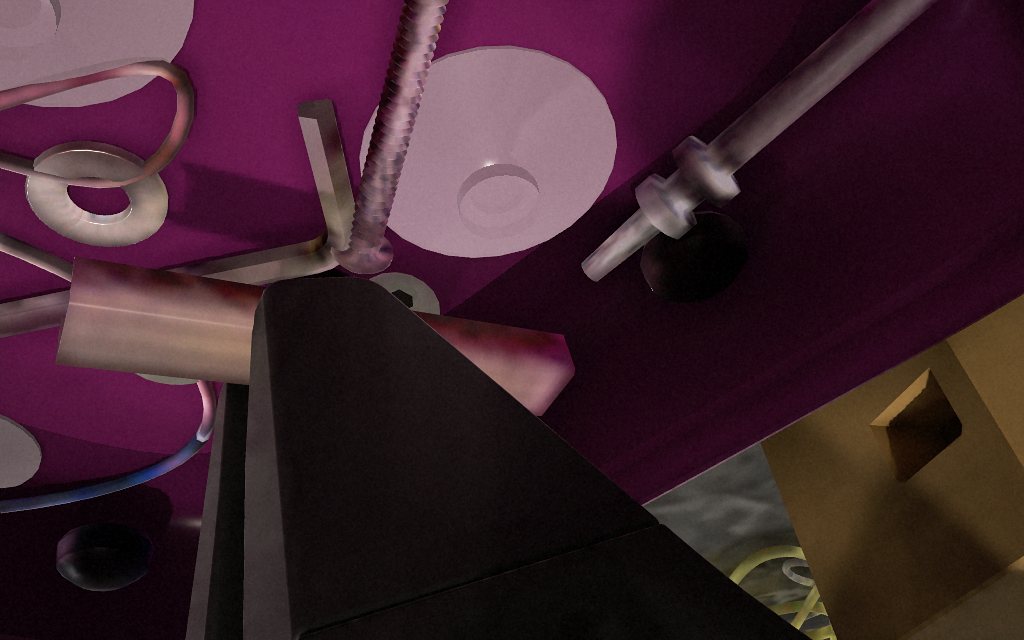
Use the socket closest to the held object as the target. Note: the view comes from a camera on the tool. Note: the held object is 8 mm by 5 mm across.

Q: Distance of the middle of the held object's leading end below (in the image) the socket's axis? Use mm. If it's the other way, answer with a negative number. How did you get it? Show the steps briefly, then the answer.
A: Leading end at (551, 377), socket at (914, 427)
Gap along the axis ≈ 50.9 mm
Pushed straight in, it lands at (929, 410)
Its miss has a component of 18.2 px up in the image
Scale that way ≈ 8.02 px/mm
Offset = 18.2 / 8.02 = 2.3 mm
So: -2.3
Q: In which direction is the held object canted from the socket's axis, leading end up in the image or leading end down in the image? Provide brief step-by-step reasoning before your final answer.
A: Leading end at (551, 377)
30 mm back along its center line: (265, 339)
If it were straight, that would be at (255, 351)
The difference has a component of 11.4 px up in the image
At about 11.01 px/mm, that's 11.4 / 11.01 = 1.0 mm
Its tail end leans asin(1.0 / 30) = 2° that way, so its leading end points down in the image
So: down
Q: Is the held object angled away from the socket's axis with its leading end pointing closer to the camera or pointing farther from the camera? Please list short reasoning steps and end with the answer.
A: If it were straight, the held object would be seen about 68° from end-on
It's seen about 58° from end-on
Its tail end leans 68 - 58 = 10° closer to the camera, so its leading end points farther from the camera
So: farther
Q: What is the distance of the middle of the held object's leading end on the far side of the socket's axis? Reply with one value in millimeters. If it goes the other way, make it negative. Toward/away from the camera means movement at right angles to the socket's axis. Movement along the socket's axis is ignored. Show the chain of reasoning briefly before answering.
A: Leading end at (551, 377), socket at (914, 427)
Gap along the axis ≈ 50.9 mm
Pushed straight in, it lands at (929, 410)
Its miss has a component of 14.6 px closer to the camera
Scale that way ≈ 6.2 px/mm
Offset = 14.6 / 6.2 = 2.4 mm
So: -2.4
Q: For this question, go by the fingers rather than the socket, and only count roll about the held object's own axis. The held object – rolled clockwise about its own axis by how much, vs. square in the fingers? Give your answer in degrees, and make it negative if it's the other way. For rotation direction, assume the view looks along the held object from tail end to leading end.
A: -1
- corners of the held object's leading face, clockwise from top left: (563, 334), (576, 372), (539, 419), (527, 381)
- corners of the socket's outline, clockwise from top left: (869, 424), (929, 367), (965, 430), (899, 486)
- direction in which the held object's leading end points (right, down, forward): [0.86, 0.14, 0.49]
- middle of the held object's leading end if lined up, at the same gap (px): (541, 397)
